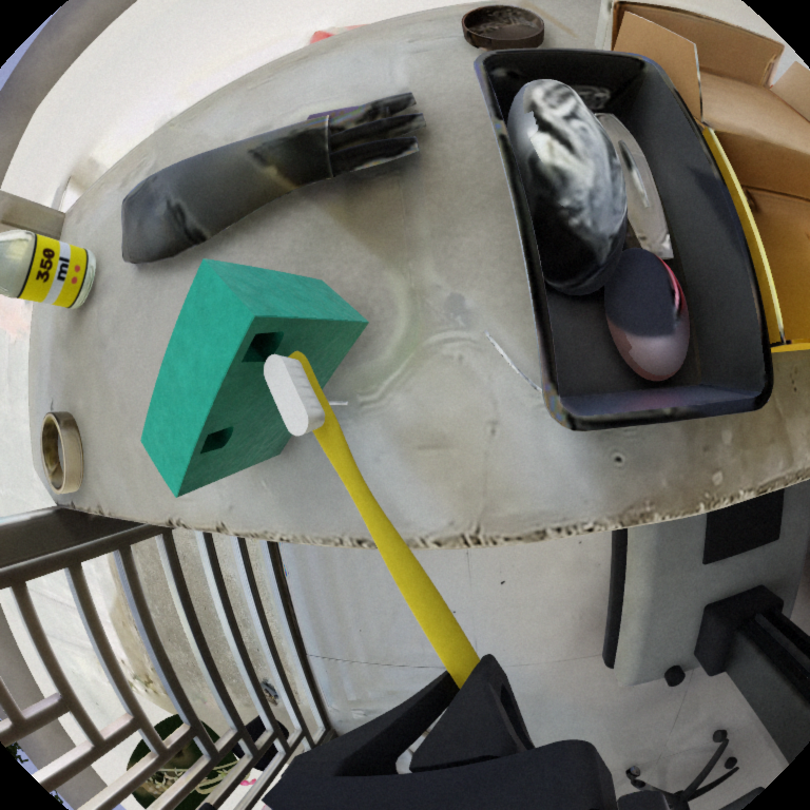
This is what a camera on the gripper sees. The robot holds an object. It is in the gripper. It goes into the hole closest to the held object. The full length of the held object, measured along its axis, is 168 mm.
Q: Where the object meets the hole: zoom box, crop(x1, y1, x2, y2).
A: crop(210, 310, 390, 490)
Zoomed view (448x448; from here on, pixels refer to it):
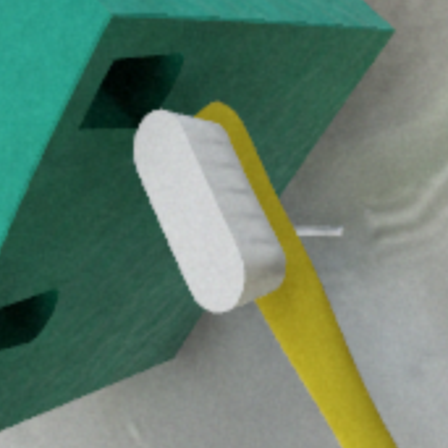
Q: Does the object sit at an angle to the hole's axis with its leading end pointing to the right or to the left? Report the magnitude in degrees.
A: 16° right
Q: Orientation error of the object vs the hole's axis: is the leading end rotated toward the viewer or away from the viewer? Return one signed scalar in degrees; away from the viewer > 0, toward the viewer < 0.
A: -2
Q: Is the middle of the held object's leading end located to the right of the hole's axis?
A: Yes
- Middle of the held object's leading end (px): [178, 113]
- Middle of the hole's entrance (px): [134, 92]
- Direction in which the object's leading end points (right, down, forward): [-0.48, -0.86, 0.17]
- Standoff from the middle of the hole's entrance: 7.6 mm
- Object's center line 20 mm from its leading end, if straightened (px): [266, 208]
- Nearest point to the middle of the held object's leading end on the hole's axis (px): [164, 125]
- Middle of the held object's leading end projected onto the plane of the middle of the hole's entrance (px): [148, 81]
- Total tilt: 17°
